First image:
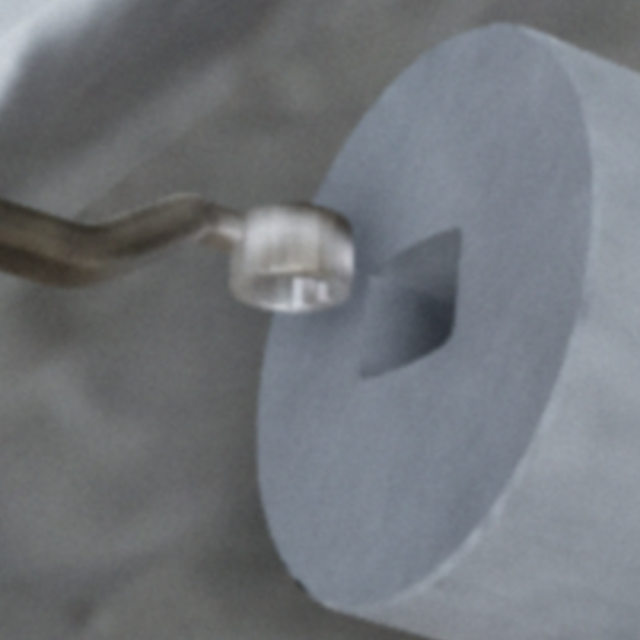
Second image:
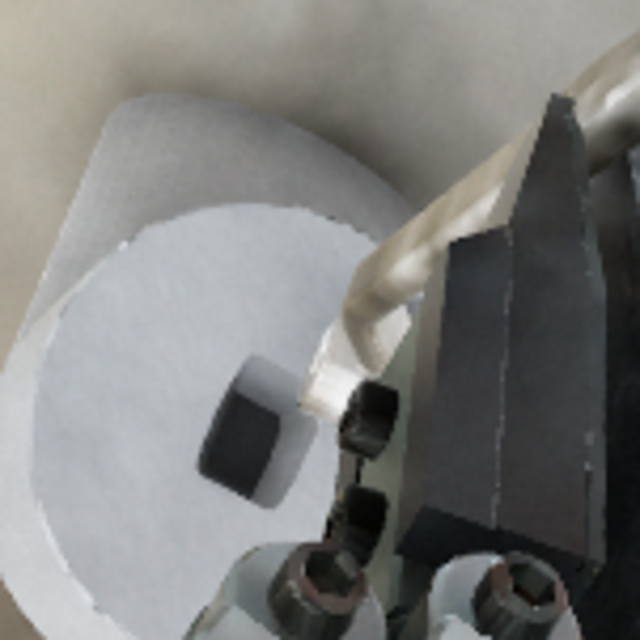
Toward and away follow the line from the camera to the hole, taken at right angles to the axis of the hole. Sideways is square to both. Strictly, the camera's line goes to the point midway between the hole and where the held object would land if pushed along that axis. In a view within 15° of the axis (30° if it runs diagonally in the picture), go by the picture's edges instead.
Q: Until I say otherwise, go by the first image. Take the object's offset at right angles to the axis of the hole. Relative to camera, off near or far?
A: Far

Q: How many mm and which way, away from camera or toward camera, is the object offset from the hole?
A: 8 mm away from the camera.

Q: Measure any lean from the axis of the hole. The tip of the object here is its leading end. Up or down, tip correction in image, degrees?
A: Down 3°

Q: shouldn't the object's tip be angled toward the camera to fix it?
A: no

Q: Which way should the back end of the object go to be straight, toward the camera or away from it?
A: Toward the camera, by 4°.

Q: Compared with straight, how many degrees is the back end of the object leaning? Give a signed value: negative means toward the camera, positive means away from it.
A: +4°

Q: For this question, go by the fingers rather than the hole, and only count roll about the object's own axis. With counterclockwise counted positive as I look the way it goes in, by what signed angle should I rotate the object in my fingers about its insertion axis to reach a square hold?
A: 6°

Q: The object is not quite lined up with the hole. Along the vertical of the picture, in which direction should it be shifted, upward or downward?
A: Downward

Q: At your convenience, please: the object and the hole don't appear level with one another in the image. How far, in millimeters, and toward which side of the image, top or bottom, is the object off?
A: Toward the top, 1 mm
